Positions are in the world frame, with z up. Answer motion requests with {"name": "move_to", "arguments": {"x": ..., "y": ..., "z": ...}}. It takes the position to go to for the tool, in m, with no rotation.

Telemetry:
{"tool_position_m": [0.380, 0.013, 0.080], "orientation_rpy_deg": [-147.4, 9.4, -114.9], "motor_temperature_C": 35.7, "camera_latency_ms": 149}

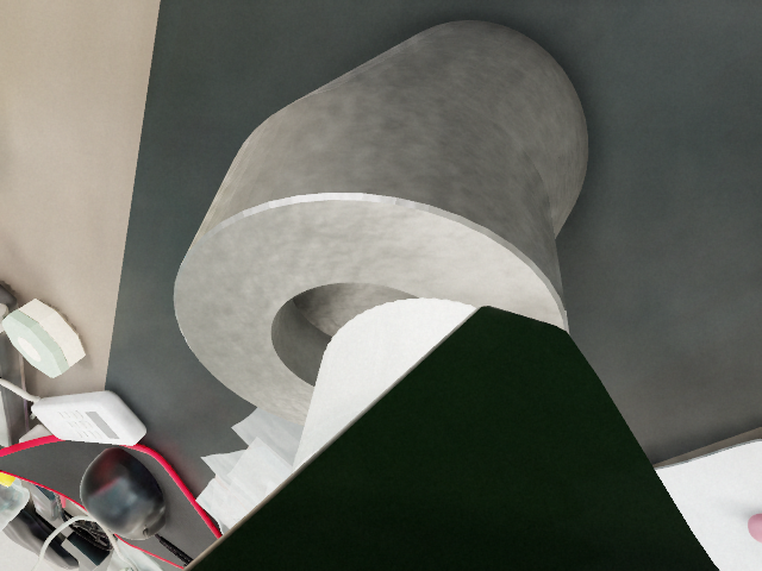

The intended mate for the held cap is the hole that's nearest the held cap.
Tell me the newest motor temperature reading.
35.7 C

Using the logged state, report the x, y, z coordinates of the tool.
[0.380, 0.013, 0.080]

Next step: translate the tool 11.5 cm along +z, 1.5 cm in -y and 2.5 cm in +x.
{"name": "move_to", "arguments": {"x": 0.405, "y": -0.002, "z": 0.195}}
